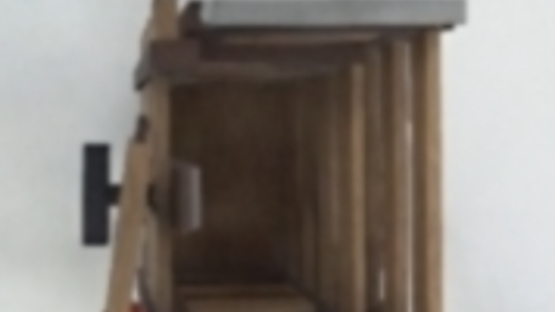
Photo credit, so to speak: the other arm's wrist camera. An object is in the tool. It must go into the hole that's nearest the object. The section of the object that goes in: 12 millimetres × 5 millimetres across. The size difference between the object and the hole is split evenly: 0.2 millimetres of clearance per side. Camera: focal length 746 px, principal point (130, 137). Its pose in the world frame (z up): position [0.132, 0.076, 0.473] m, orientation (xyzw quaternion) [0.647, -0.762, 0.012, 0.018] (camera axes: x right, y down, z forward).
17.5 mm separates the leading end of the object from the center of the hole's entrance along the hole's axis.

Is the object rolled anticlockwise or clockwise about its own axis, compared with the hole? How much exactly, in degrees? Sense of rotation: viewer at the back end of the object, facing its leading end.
Unclear from this view: probably between 18° clockwise and 29° anticlockwise. A closer look or another angle would help.
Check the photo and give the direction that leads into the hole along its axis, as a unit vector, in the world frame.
[0.99, -0.15, 0.00]
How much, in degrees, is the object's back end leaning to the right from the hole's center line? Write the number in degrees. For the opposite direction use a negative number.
-8
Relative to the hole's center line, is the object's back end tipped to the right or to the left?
Left
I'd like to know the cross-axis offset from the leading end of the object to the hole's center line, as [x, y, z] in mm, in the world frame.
[-1.4, -9.6, -9.4]
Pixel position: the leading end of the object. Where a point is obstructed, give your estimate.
(143, 115)
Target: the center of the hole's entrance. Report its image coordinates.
(165, 72)
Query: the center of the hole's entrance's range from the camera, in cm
30.2 cm
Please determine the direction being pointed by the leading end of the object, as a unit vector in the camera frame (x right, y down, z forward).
[0.13, -0.98, -0.13]
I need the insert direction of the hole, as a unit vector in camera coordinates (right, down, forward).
[-0.01, -1.00, -0.01]
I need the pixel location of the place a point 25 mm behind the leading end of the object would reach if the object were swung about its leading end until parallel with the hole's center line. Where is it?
(143, 179)
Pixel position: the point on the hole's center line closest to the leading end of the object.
(165, 115)
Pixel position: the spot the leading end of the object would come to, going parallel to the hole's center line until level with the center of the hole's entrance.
(142, 70)
